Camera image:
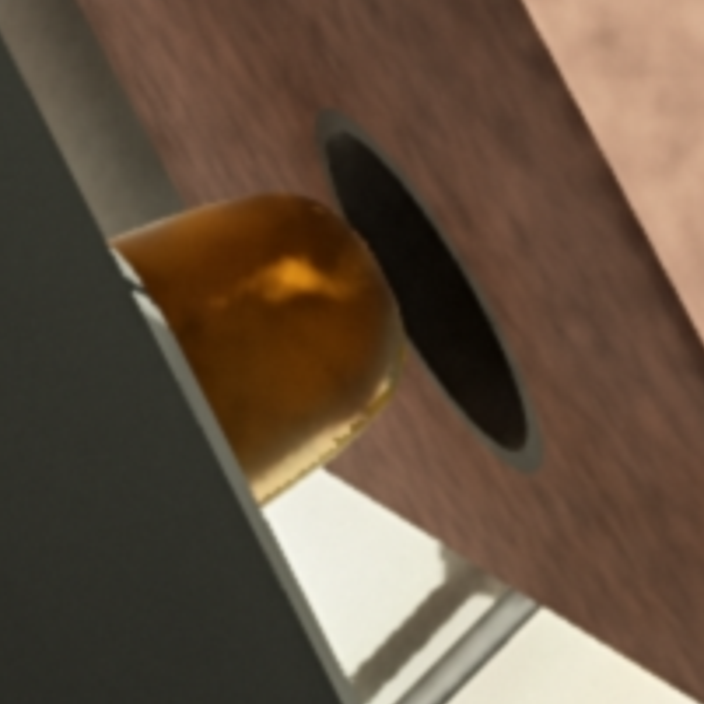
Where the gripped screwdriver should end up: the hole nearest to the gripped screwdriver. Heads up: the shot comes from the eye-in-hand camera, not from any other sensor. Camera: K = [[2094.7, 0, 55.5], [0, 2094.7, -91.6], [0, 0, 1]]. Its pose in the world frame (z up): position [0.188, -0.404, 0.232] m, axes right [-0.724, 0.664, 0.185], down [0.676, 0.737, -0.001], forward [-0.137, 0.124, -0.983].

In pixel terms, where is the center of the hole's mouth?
(422, 289)
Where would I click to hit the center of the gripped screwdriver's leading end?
(373, 271)
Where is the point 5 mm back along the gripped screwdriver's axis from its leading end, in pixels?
(316, 303)
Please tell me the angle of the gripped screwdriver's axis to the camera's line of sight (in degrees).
79
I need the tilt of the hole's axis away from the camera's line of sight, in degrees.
77
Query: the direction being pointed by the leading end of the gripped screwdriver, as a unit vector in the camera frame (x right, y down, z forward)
[0.88, -0.44, 0.14]
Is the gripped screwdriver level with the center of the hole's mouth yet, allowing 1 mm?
Yes
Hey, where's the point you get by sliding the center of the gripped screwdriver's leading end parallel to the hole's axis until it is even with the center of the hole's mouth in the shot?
(382, 267)
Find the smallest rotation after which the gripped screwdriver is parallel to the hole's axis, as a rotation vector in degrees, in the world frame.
[0, -1, 0]
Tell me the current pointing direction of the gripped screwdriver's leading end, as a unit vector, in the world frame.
[-0.96, 0.28, 0.02]
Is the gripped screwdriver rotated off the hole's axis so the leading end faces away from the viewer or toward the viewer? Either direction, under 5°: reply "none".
none
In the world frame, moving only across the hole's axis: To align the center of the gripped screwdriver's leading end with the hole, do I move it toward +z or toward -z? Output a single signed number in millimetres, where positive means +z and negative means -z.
8.1
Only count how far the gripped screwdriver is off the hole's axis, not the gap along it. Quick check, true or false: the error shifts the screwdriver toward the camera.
False
